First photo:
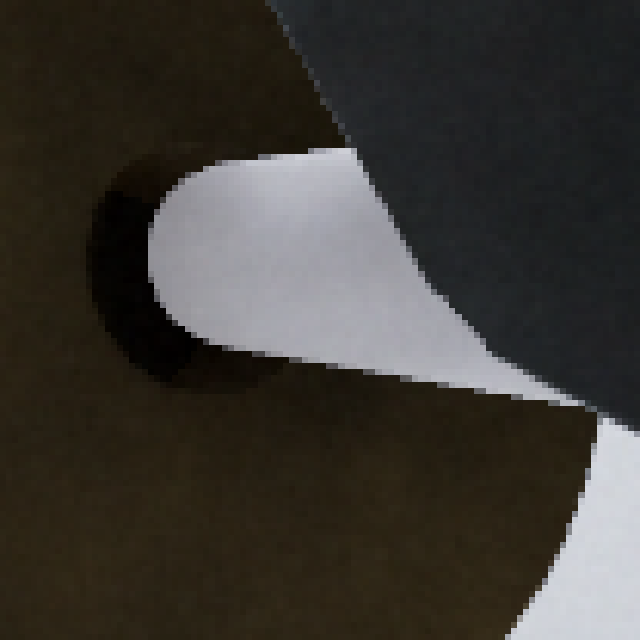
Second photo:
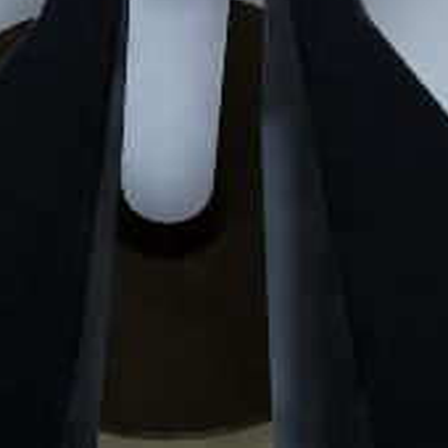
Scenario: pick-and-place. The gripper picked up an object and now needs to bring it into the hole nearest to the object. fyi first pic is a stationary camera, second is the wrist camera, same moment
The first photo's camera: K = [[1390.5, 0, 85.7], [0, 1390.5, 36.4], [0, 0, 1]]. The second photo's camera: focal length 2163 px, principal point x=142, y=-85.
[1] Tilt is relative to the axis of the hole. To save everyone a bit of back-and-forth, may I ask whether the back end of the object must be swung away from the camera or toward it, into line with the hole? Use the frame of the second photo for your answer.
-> Toward
